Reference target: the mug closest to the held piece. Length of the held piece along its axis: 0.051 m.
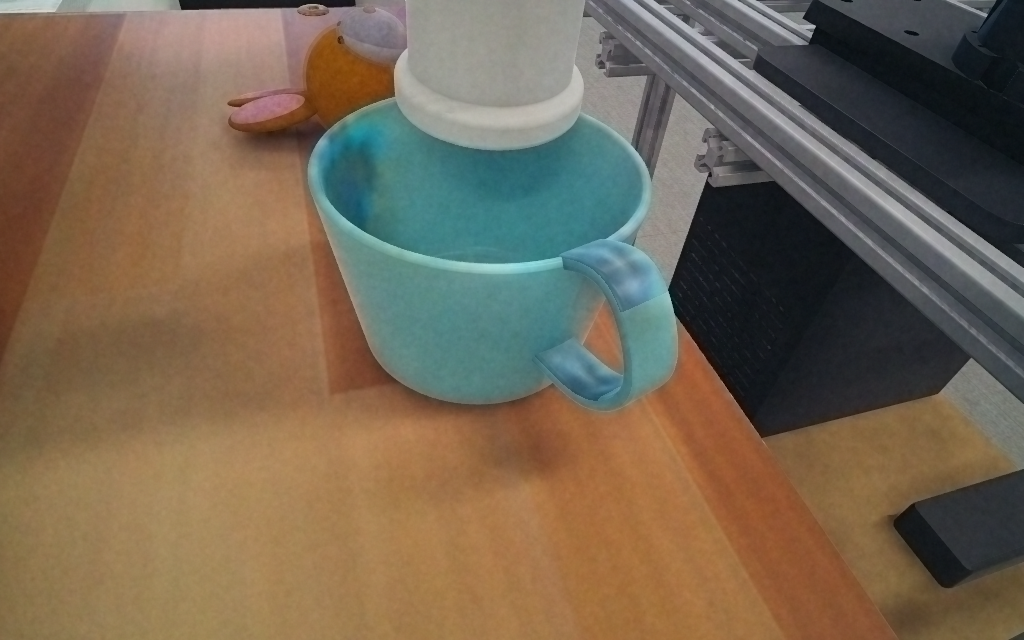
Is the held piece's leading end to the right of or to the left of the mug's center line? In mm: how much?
Right, 0.2 mm

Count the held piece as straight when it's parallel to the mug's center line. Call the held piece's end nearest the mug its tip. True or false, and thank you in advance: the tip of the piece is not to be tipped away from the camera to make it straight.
True

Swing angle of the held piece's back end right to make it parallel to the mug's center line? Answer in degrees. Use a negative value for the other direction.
-1
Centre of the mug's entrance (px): (483, 160)
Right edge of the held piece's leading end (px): (579, 108)
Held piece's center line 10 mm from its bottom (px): (492, 37)
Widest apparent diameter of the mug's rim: 324 px
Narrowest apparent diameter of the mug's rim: 168 px
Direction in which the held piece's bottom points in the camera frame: [-0.09, 0.65, 0.75]
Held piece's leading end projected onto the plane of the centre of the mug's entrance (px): (485, 161)
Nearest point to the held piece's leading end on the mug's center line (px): (487, 100)
